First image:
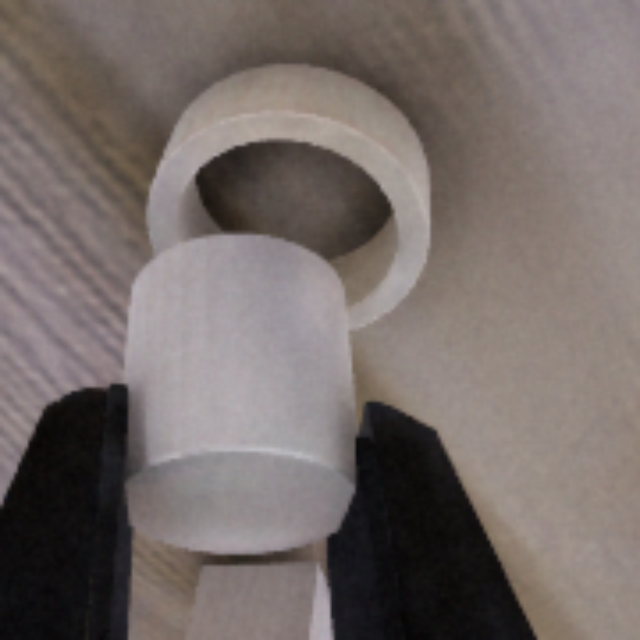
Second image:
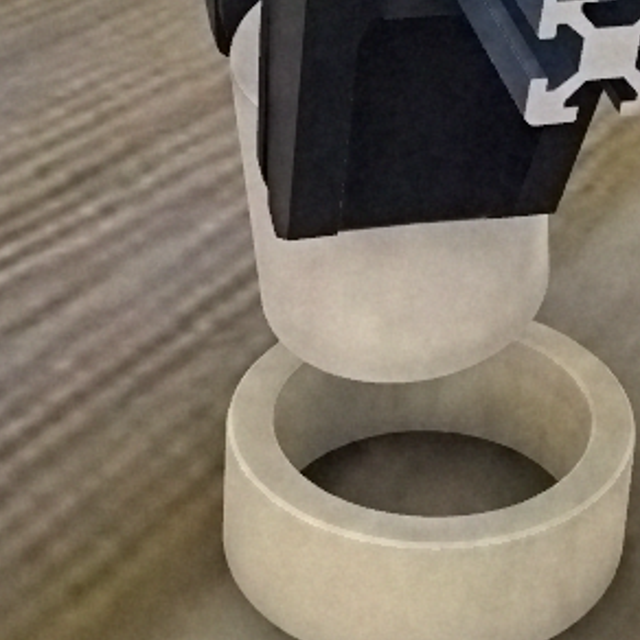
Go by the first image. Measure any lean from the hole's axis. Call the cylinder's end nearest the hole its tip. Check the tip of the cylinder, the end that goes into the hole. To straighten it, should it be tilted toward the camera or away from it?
Away from it
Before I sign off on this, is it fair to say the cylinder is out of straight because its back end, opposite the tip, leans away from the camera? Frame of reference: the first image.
Yes
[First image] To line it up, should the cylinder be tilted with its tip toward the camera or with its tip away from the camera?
Tilt it 9° with its tip away from the camera.
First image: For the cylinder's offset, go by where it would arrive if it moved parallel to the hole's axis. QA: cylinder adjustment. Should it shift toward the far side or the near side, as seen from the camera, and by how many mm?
Near side, 2.7 mm
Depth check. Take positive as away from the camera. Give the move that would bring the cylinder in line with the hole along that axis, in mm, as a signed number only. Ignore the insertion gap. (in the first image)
-2.7
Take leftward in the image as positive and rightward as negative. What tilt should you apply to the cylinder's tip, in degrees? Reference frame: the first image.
-10°
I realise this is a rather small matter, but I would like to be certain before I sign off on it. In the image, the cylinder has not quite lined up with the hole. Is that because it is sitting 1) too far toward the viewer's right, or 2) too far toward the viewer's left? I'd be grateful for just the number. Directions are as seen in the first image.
2
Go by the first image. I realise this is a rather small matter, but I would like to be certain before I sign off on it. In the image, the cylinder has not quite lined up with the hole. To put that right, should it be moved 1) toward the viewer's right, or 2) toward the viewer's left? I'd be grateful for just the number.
1
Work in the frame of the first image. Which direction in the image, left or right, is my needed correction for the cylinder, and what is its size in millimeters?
Right, 4.6 mm
